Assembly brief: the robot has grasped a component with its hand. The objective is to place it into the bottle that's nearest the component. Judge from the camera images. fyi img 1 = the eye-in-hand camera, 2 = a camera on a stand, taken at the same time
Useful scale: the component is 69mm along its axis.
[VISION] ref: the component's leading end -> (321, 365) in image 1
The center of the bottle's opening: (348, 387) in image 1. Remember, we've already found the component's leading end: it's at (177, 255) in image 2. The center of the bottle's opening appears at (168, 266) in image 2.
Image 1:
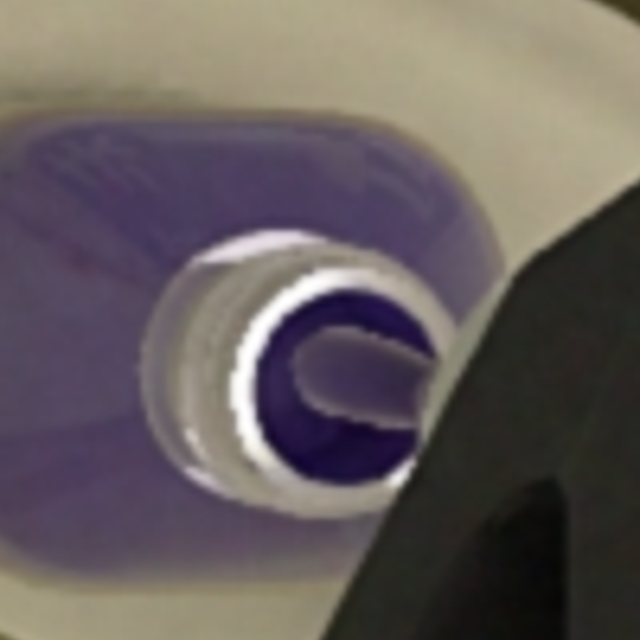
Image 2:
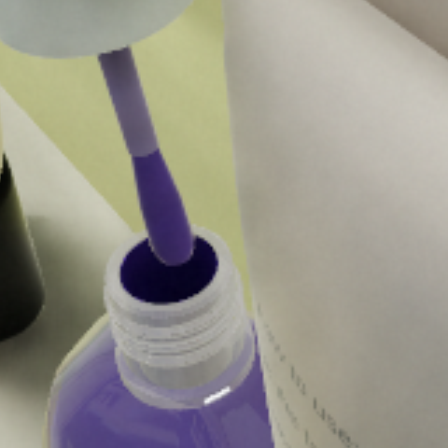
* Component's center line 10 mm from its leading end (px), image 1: (417, 392)
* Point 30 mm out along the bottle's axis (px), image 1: (562, 445)
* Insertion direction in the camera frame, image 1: [-0.36, -0.02, 0.93]
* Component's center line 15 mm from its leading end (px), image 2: (136, 124)
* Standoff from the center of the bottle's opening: 4.0 mm
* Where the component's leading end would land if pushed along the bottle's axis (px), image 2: (183, 285)
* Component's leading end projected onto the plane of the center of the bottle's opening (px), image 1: (297, 359)
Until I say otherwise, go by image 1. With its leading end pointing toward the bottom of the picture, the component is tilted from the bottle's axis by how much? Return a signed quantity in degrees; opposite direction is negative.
0
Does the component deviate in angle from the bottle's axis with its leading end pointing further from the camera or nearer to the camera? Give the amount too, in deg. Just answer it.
9° nearer
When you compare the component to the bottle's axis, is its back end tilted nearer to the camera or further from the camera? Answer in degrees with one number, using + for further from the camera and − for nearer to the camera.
9
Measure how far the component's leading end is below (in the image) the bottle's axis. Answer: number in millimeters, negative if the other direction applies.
-0.7
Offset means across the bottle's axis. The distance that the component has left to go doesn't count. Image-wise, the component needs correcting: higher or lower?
Lower
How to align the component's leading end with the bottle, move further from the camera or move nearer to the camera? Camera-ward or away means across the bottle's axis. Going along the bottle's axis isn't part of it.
Further
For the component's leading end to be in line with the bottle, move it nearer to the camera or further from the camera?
Further
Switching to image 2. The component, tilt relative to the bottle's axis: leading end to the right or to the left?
Right
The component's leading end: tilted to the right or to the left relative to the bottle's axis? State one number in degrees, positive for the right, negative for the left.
4
